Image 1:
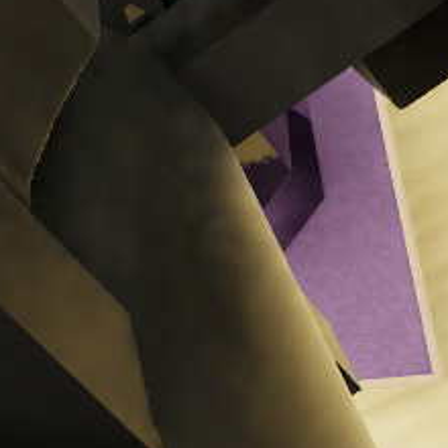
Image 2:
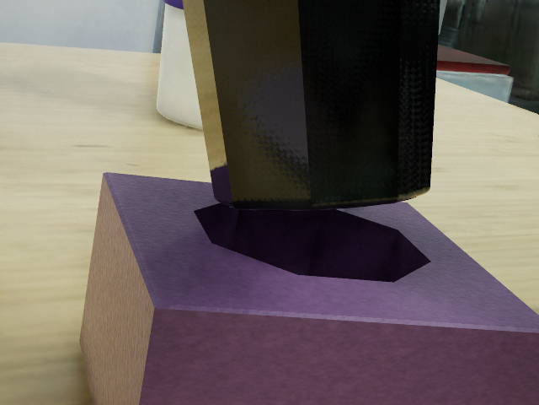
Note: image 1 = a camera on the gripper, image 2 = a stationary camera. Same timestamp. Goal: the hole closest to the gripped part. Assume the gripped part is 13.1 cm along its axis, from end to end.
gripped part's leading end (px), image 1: (186, 159)
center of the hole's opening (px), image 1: (194, 168)
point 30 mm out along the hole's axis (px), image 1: (158, 137)
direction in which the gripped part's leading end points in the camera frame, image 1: [0.57, 0.48, 0.67]
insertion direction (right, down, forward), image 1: [0.41, 0.32, 0.85]
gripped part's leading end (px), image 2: (321, 198)
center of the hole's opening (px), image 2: (311, 236)
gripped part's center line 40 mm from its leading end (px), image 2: (313, 36)
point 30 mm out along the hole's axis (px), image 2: (334, 120)
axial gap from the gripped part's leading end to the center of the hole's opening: 10.0 mm
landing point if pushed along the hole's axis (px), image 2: (313, 236)
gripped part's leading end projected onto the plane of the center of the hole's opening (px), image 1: (197, 168)

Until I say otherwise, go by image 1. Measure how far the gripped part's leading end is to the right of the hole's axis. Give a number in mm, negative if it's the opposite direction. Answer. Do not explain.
0.6

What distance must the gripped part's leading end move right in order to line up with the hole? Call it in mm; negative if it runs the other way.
-0.6

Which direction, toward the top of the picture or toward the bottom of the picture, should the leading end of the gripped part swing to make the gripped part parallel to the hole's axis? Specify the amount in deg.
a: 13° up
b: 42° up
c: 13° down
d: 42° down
a

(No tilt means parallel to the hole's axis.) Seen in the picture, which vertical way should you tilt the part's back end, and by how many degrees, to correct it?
Down, 13°
